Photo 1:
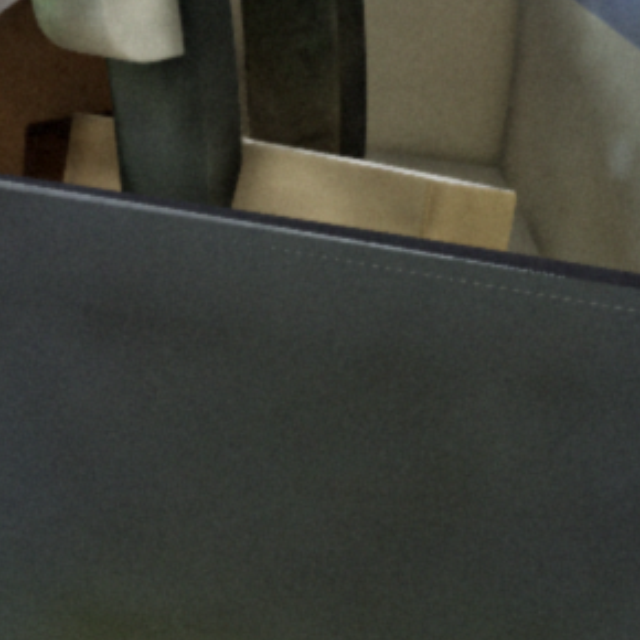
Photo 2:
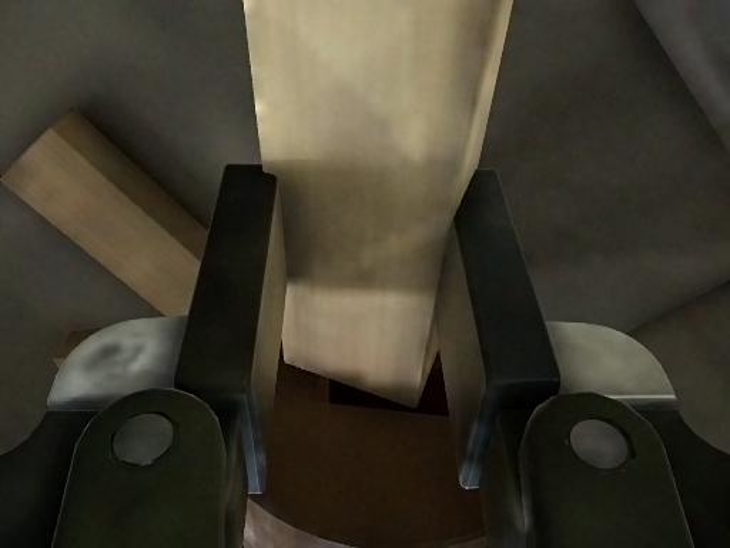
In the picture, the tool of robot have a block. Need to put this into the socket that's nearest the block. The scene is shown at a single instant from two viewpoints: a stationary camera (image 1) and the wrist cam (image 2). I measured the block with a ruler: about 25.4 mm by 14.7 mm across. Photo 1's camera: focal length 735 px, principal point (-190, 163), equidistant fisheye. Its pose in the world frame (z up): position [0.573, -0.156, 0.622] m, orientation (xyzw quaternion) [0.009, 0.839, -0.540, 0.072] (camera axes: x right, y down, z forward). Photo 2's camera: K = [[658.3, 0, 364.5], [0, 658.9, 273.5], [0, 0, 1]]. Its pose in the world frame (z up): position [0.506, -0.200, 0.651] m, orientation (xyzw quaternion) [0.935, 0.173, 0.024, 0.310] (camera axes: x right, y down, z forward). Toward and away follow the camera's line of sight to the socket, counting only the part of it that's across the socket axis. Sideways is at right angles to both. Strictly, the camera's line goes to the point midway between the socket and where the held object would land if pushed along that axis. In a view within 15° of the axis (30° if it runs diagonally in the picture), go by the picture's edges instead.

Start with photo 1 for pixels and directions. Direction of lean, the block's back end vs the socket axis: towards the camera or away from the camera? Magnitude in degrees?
10 degrees towards

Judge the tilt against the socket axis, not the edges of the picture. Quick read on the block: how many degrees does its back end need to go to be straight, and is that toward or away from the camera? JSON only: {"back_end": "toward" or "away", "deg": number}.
{"back_end": "away", "deg": 10}

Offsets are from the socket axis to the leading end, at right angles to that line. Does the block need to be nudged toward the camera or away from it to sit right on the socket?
Toward it

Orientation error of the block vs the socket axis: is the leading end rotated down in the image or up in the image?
down

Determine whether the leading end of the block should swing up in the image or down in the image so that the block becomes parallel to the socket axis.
up

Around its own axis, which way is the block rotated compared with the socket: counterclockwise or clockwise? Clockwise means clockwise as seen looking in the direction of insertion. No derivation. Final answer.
clockwise

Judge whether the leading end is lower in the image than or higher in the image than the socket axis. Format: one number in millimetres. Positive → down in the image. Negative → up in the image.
-3

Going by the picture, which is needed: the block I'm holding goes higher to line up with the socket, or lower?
lower

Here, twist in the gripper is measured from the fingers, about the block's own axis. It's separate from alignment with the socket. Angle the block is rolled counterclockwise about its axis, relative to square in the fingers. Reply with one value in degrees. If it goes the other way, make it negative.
-22

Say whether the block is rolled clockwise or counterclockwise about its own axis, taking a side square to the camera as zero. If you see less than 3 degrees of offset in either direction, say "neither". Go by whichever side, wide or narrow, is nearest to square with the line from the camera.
counterclockwise
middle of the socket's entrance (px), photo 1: (81, 153)
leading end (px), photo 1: (120, 157)
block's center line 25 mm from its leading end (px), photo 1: (203, 177)
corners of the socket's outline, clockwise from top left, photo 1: (25, 123), (137, 105), (129, 179), (21, 203)
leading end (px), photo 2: (362, 354)
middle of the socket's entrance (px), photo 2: (391, 377)
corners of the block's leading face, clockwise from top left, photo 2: (315, 303), (440, 345), (415, 410), (283, 363)
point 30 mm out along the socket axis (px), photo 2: (398, 245)
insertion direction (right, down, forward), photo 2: [-0.02, 0.81, 0.59]
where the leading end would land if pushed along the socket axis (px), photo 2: (362, 376)
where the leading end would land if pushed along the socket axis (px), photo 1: (103, 146)
